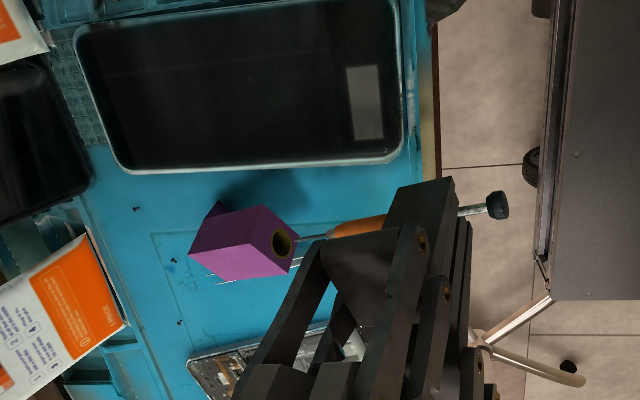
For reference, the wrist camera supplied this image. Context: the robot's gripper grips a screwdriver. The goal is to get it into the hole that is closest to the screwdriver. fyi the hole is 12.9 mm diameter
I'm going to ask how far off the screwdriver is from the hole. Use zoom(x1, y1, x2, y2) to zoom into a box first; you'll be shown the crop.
zoom(250, 190, 350, 290)
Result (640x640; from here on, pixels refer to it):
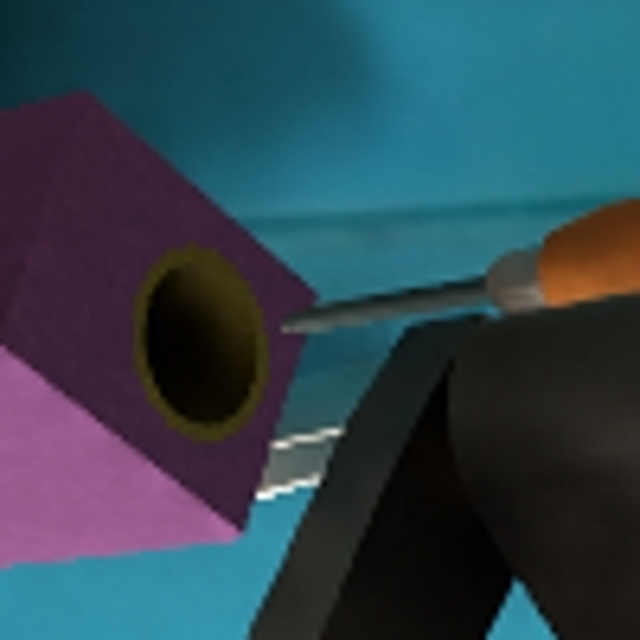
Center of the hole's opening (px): (201, 343)
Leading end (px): (279, 324)
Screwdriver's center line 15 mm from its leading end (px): (442, 296)
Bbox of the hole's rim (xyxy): [143, 262, 257, 425]
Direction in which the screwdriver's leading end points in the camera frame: [-0.83, 0.19, 0.53]
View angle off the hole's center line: 48°
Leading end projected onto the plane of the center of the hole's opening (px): (200, 338)
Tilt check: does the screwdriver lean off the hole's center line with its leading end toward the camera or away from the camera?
Toward
